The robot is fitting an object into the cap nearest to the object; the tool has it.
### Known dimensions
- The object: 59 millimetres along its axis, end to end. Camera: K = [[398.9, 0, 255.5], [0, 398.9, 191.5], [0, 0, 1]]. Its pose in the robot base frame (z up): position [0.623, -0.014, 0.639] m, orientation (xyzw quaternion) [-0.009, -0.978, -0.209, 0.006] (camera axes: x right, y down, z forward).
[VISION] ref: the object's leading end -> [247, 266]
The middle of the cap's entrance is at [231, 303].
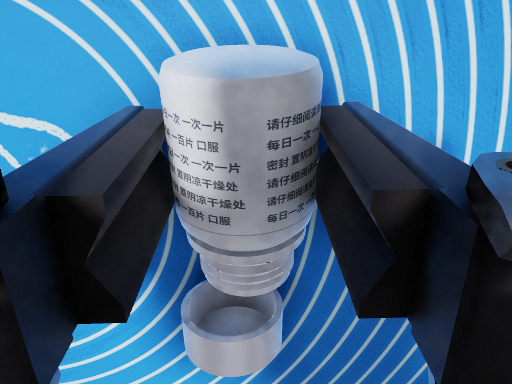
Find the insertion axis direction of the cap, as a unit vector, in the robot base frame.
[0.00, 1.00, 0.00]

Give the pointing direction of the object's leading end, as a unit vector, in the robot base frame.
[0.00, 1.00, -0.09]

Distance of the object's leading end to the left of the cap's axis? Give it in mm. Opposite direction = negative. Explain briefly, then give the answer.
Leading end at [247, 266], cap at [231, 303]
Gap along the axis ≈ 15.8 mm
Pushed straight in, it lands at [248, 309]
Its miss has a component of 16.5 px to the right
Scale that way ≈ 3.23 px/mm
Offset = 16.5 / 3.23 = 5.1 mm
So: -5.1

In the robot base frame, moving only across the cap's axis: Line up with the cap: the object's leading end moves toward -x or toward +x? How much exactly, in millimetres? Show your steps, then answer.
Move to the right ≈ -5.1 mm, along [-1.00, 0.00, -0.05]
Move away from the viewer ≈ 3.4 mm, along [0.05, 0.00, -1.00]
x: -5.1 × -1.0 + 3.4 × 0.05 = 5.3 mm
So: +x, 5.3 mm

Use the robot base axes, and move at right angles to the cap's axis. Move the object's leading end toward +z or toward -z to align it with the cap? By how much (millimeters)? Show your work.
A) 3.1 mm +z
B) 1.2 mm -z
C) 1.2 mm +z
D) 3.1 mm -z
Move to the right ≈ -5.1 mm, along [-1.00, 0.00, -0.05]
Move away from the viewer ≈ 3.4 mm, along [0.05, 0.00, -1.00]
z: -5.1 × -0.05 + 3.4 × -1.0 = -3.1 mm
So: D

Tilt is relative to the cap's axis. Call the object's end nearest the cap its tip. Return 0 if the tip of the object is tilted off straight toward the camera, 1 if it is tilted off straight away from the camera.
1

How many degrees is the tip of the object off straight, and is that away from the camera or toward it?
5°, away from the camera

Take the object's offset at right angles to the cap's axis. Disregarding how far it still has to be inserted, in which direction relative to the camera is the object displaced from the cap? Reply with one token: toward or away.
toward

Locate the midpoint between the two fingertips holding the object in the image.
[244, 147]

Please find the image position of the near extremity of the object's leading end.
[249, 297]

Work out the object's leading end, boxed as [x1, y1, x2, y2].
[204, 240, 290, 297]

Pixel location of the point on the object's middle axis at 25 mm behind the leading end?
[245, 191]

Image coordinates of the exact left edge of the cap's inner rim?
[187, 305]

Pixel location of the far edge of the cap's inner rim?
[231, 276]

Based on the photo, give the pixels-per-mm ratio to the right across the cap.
3.2

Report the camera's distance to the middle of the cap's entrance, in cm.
13.0 cm

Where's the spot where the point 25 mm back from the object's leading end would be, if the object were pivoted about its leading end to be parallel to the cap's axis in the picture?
[245, 187]

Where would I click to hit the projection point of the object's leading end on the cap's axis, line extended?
[229, 260]

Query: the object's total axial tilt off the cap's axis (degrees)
5°
